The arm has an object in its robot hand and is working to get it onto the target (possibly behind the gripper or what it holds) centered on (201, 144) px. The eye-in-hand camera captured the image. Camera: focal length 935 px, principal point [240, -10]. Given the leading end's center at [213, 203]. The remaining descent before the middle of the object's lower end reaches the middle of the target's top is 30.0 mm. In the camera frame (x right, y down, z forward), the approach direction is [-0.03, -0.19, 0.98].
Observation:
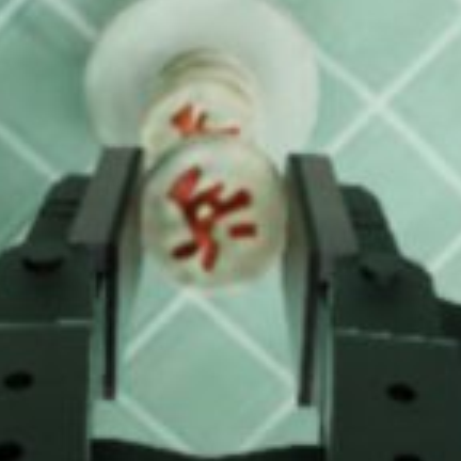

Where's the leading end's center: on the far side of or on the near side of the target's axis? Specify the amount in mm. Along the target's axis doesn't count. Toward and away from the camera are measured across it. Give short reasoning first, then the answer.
Leading end at [213, 203], target at [201, 144]
Gap along the axis ≈ 30.0 mm
Pushed straight on, it lands at [214, 142]
Its miss has a component of 2.3 px to the near side
Scale that way ≈ 4.72 px/mm
Offset = 2.3 / 4.72 = 0.5 mm
Final answer: near side, 0.5 mm

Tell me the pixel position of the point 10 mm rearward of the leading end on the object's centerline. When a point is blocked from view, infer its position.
[213, 220]

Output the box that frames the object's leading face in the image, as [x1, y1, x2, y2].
[140, 130, 287, 276]

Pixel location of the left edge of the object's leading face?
[140, 202]

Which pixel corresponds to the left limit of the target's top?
[139, 143]

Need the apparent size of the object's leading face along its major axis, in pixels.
147 px

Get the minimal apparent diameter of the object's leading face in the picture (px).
144 px

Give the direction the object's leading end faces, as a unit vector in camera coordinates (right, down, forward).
[-0.03, -0.05, 1.00]
